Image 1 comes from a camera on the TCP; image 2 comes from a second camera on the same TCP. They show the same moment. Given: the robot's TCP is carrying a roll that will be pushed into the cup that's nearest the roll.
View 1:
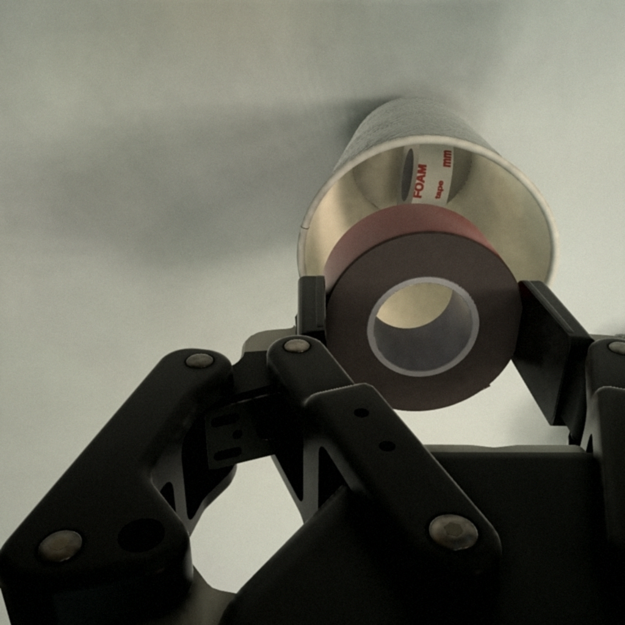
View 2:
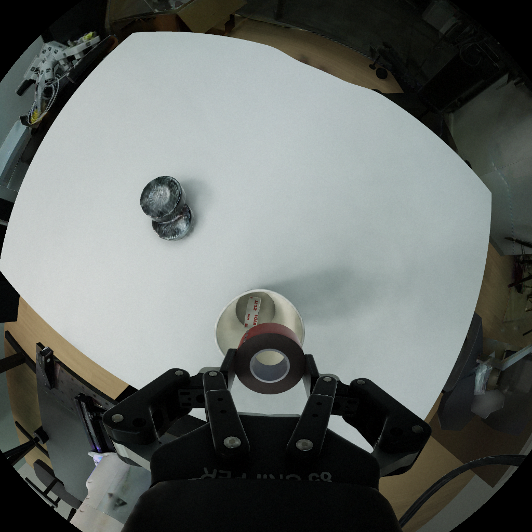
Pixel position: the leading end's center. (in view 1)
[410, 290]
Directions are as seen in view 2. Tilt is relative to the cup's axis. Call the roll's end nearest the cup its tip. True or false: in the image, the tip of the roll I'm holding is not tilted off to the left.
True
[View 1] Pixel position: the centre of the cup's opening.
[424, 263]
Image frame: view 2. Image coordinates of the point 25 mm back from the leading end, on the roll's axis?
[269, 365]
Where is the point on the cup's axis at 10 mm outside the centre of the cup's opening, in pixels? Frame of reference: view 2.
[260, 337]
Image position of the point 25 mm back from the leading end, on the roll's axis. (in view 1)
[423, 328]
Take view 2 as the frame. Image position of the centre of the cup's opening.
[260, 334]
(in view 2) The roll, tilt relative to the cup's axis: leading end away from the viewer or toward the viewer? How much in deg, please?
toward, 2°
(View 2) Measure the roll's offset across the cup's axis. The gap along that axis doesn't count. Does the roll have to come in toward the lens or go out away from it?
in
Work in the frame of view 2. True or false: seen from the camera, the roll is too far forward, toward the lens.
False
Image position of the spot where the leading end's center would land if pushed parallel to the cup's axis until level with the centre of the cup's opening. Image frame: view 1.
[406, 248]
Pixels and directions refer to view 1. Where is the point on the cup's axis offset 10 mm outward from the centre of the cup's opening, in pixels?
[426, 276]
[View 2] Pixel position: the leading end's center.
[269, 351]
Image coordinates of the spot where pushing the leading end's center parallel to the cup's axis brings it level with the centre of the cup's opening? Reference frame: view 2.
[266, 339]
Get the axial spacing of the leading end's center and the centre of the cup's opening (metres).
0.0319 m
